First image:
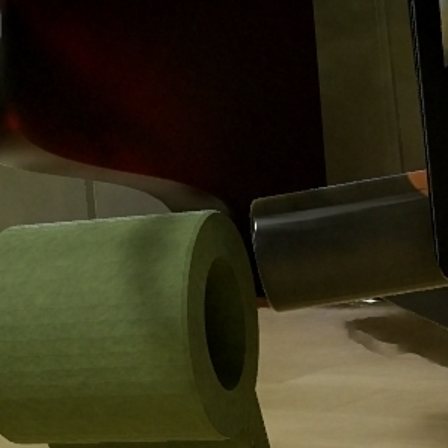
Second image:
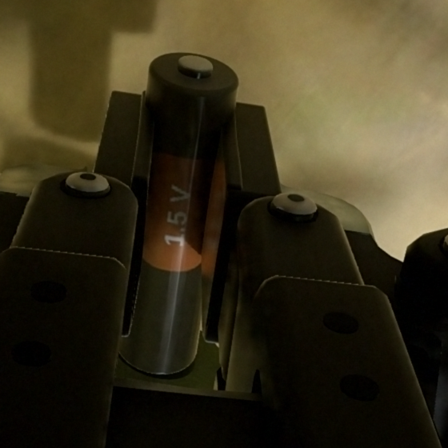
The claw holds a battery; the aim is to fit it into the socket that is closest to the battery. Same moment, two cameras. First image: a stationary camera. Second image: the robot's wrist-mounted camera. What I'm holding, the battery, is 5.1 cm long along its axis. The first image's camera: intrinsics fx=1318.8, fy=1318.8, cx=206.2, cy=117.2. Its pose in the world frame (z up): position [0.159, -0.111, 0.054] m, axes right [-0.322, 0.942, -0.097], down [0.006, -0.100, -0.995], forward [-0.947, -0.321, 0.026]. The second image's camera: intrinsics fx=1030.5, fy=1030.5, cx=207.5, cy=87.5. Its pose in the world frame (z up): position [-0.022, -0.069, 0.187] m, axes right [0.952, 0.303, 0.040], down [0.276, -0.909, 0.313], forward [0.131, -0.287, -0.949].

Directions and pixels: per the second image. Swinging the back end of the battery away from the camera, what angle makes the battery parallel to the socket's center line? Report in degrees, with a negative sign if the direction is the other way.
+8
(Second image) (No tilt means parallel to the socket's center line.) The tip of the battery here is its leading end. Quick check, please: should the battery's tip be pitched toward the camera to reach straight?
Yes
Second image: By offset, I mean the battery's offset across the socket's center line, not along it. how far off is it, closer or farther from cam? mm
closer, 7.7 mm
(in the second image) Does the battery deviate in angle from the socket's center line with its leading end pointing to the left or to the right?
right
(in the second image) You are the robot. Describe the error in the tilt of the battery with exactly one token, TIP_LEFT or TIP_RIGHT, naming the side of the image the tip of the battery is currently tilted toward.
TIP_RIGHT
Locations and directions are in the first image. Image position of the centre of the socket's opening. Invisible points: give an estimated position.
(225, 323)
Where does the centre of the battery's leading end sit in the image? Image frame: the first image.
(258, 257)
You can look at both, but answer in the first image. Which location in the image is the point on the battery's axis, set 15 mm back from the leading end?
(378, 233)
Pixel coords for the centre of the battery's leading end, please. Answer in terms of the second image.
(155, 349)
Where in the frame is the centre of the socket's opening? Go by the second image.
(151, 349)
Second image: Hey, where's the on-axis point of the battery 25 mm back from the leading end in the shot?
(177, 219)
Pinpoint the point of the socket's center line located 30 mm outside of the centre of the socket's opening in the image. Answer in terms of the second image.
(204, 195)
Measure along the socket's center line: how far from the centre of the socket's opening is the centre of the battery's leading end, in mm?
4.8 mm
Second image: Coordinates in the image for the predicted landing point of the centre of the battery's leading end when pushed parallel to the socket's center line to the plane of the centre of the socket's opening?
(146, 373)
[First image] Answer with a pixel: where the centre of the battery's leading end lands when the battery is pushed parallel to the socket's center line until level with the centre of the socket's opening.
(221, 260)
